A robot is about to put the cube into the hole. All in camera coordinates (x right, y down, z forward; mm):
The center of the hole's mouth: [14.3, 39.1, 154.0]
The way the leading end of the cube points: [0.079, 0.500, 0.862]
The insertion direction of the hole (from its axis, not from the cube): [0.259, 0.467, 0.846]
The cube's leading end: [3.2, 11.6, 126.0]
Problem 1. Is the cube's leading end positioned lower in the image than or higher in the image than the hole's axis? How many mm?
higher, 10.6 mm
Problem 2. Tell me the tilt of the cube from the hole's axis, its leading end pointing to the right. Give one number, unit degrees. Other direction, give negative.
-10
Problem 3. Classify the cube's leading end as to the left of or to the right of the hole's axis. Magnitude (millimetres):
left, 1.0 mm
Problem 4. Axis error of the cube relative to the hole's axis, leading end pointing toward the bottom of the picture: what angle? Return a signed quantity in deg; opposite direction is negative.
1
